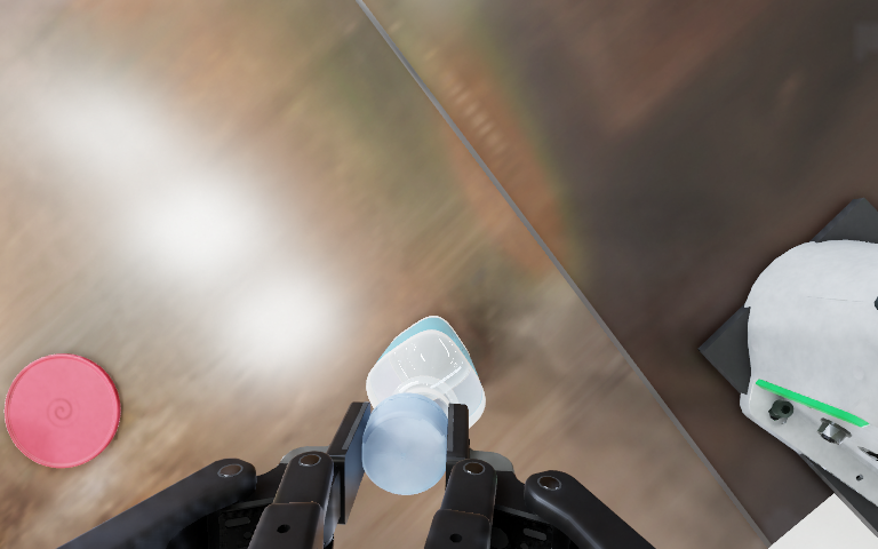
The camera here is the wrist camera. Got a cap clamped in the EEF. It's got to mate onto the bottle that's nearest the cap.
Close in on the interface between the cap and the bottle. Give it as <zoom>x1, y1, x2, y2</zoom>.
<zoom>350, 370, 490, 510</zoom>
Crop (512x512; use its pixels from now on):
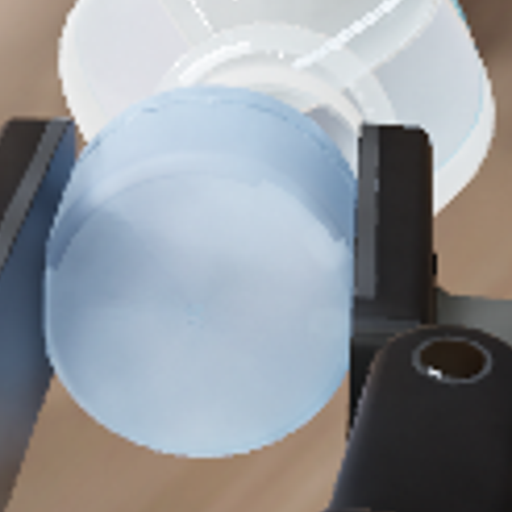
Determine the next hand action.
Swing the cap's rear end 8.9° toward the camera, pivoting on its leading end. Shift the cap 5 mm right and 2 mm away from the camera. Then guide it straight on.
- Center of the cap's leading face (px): [214, 226]
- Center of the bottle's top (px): [263, 201]
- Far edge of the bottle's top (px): [245, 321]
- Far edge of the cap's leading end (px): [193, 366]
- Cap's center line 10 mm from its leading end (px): [204, 279]
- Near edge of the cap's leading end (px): [235, 83]
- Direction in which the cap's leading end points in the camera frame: [0.03, -0.15, 0.99]
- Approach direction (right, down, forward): [0.00, 0.00, 1.00]
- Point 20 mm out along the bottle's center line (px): [256, 269]
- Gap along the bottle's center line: 17 mm
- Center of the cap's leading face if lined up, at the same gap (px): [257, 258]
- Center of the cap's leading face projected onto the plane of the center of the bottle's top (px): [224, 173]
